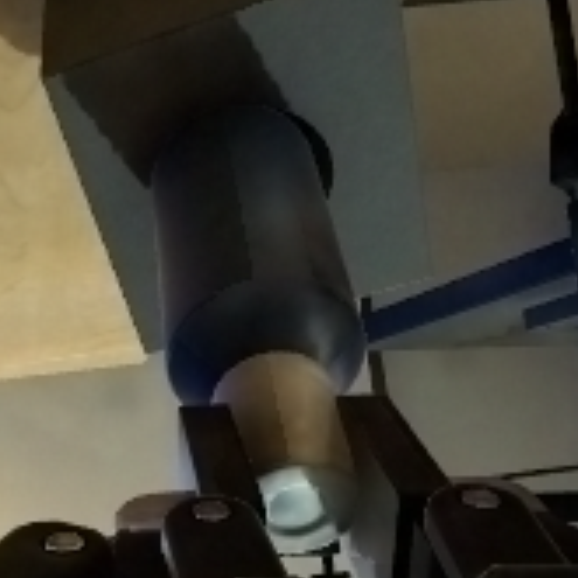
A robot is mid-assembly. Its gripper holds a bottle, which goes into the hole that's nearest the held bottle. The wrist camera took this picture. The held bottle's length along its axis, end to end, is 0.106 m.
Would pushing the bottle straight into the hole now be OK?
No. Move the bottle 0.0029 m right and 0.0058 m to the far side. Then slide it straight in.
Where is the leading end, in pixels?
(230, 175)
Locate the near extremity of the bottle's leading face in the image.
(215, 102)
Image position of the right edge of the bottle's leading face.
(309, 153)
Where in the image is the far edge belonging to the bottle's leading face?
(244, 240)
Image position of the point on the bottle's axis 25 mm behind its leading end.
(243, 234)
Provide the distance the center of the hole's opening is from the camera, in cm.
25.3 cm
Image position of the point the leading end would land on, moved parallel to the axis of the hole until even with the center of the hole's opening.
(229, 168)
